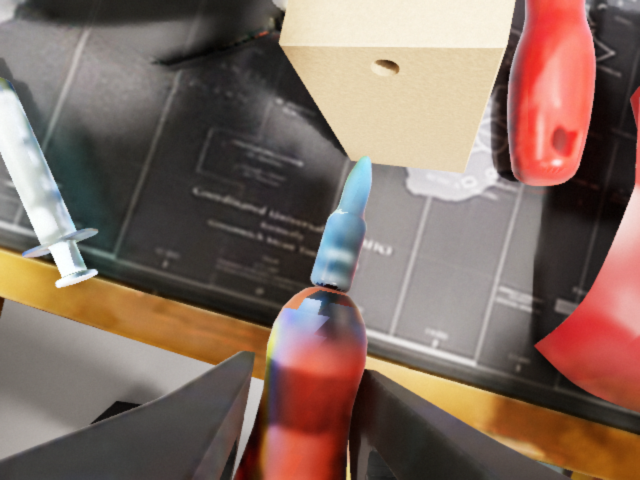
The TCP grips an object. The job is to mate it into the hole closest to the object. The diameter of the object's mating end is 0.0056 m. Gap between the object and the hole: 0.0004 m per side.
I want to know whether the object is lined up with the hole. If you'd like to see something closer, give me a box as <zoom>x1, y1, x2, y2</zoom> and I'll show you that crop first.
<zoom>210, 0, 570, 360</zoom>
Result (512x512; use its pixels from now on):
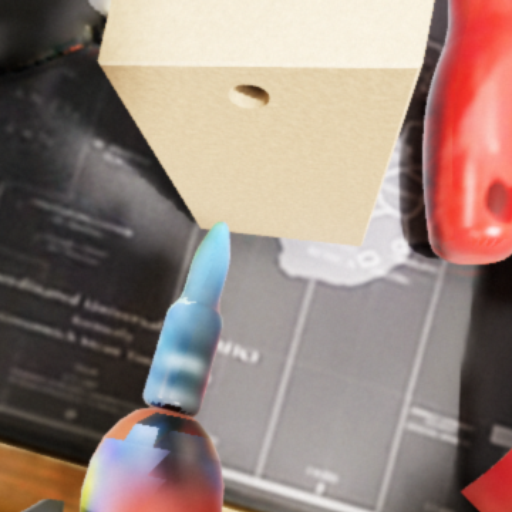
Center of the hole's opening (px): (248, 97)
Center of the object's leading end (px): (221, 222)
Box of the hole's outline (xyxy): [227, 84, 269, 108]
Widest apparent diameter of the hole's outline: 42 px
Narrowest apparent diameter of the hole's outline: 23 px
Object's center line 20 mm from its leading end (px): (193, 349)
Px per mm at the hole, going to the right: 6.5
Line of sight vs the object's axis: 64.7°
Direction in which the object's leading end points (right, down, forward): [0.23, -0.96, 0.19]
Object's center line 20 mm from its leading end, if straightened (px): (195, 352)
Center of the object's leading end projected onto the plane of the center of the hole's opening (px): (247, 95)
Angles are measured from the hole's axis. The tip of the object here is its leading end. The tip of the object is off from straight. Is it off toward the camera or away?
away
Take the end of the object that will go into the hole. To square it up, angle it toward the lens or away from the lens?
Toward the lens
